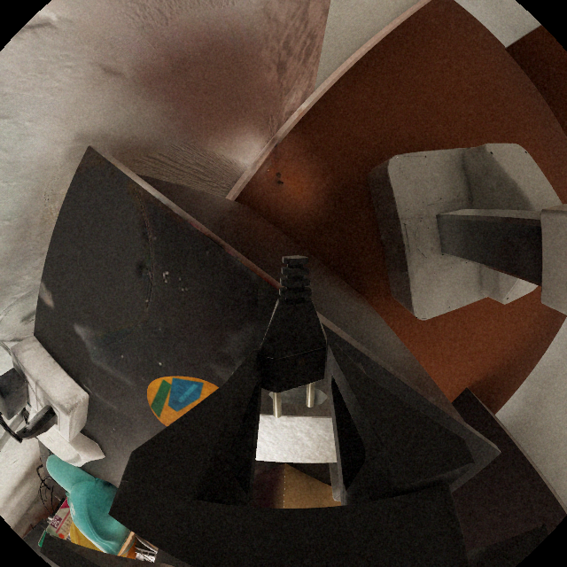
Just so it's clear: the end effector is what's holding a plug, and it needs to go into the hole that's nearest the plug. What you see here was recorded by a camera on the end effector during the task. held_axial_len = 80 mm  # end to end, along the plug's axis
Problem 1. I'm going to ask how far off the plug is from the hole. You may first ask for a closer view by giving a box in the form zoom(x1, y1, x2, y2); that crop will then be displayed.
zoom(130, 170, 450, 490)
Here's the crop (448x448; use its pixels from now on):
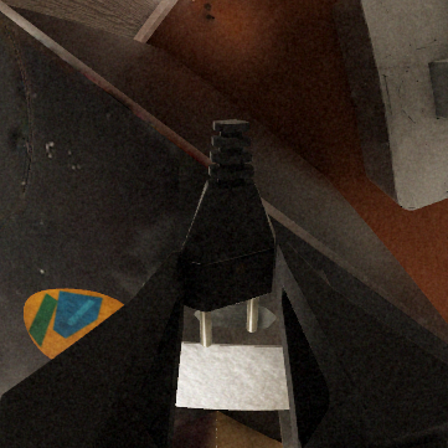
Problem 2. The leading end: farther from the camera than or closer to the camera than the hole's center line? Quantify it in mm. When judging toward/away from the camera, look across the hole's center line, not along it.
18.2 mm closer
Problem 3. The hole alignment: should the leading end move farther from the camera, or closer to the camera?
Farther
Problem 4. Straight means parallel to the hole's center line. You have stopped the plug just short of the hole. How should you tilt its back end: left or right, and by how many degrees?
Right, 4°
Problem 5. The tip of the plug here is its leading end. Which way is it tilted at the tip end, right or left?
right
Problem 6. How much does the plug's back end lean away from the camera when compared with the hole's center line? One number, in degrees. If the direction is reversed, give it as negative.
1
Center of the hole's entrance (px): [235, 316]
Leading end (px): [229, 338]
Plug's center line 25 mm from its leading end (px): [230, 285]
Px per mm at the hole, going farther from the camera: 1.5
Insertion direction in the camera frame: [-0.05, 0.97, 0.25]
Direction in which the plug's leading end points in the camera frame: [0.01, 0.97, 0.22]
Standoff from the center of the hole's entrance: 3.4 mm
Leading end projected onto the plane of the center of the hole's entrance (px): [228, 344]
